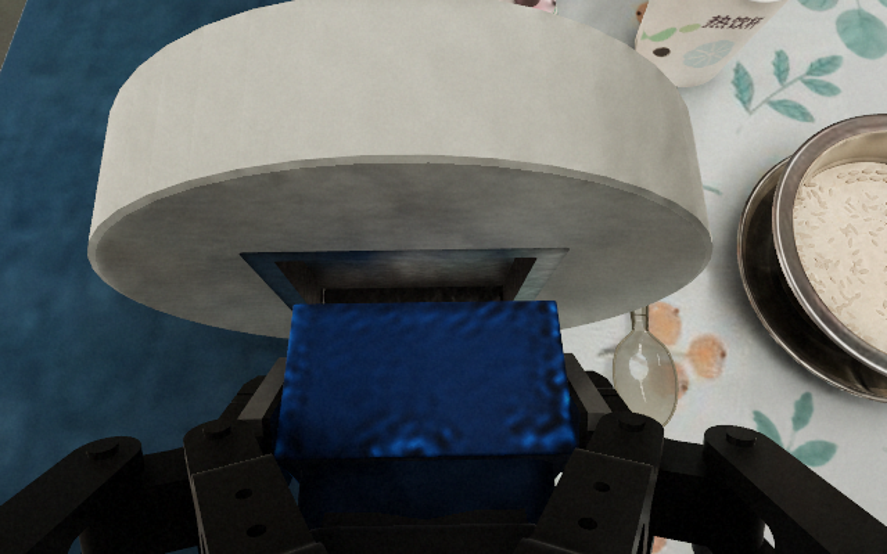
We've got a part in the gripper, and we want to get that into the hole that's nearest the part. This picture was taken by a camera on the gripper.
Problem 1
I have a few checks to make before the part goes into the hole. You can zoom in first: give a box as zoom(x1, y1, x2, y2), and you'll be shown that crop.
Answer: zoom(140, 4, 690, 554)
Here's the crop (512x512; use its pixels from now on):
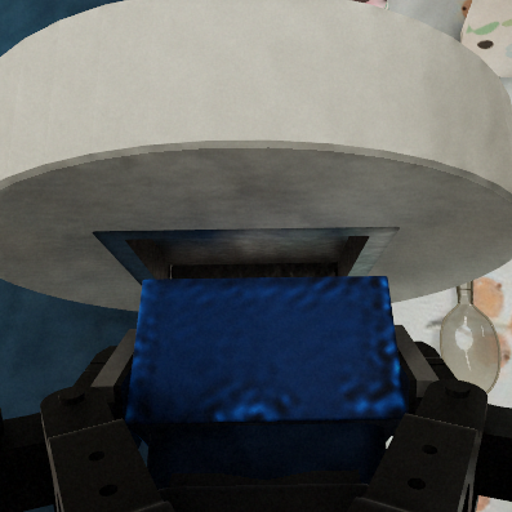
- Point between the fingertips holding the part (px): [267, 359]
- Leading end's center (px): [267, 326]

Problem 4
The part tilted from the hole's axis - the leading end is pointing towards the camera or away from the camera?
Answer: Away

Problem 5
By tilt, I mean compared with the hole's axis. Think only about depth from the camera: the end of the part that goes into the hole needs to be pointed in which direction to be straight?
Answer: Toward the camera
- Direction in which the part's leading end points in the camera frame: [-0.02, -0.86, 0.51]

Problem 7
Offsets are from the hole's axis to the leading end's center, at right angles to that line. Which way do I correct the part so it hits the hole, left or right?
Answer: left

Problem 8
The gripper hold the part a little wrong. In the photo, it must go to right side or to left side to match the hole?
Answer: Left side

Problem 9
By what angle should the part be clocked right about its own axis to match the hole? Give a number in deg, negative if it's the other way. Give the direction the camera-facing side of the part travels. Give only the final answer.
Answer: 1

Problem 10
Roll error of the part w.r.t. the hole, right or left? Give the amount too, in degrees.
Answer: 1° left

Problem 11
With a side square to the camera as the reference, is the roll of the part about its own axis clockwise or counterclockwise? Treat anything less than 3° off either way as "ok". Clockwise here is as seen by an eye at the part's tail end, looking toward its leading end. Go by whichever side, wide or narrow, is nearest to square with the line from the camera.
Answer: ok
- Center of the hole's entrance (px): [251, 270]
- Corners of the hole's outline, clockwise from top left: [124, 239], [370, 235], [338, 291], [167, 294]

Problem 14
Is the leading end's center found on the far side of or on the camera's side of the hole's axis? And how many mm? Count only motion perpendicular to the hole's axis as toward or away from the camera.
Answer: 3.3 mm to the camera's side

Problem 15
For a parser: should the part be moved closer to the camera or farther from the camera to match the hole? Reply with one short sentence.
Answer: It should be moved farther from the camera.
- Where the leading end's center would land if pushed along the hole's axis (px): [266, 267]
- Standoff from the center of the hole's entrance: 18.9 mm
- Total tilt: 14°
